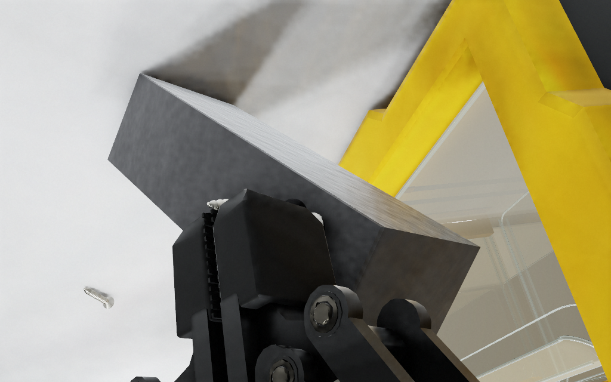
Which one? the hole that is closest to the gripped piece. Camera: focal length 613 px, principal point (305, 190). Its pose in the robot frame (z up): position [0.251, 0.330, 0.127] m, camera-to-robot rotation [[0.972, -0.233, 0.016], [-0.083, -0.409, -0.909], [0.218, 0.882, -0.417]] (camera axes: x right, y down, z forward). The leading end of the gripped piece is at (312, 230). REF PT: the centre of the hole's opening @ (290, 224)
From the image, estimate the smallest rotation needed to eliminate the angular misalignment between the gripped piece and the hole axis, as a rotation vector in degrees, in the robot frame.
[2, 1, 2]
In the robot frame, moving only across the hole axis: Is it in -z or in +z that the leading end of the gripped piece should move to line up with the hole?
-z
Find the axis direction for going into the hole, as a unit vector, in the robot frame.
[0.64, -0.77, 0.00]
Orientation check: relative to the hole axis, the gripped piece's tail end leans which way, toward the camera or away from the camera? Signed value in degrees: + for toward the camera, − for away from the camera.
0
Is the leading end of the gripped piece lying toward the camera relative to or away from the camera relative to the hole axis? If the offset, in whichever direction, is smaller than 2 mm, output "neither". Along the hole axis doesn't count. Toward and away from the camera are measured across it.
toward
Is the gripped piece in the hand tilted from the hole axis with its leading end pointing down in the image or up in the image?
down
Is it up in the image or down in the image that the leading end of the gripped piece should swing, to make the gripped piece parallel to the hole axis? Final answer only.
up
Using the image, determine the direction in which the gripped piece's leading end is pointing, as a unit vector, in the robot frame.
[0.62, -0.79, 0.04]
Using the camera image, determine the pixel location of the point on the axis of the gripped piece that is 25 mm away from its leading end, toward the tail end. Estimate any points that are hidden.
(209, 204)
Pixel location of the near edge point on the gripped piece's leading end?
(324, 232)
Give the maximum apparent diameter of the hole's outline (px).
52 px
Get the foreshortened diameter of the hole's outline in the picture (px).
36 px
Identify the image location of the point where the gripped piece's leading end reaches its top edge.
(315, 212)
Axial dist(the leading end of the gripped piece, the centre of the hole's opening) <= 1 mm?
yes
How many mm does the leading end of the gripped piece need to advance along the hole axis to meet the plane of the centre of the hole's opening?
0 mm
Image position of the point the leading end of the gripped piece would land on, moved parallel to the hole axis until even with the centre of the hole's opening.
(313, 230)
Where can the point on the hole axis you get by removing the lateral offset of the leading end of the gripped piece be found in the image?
(289, 223)
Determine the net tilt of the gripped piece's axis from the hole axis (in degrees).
3°
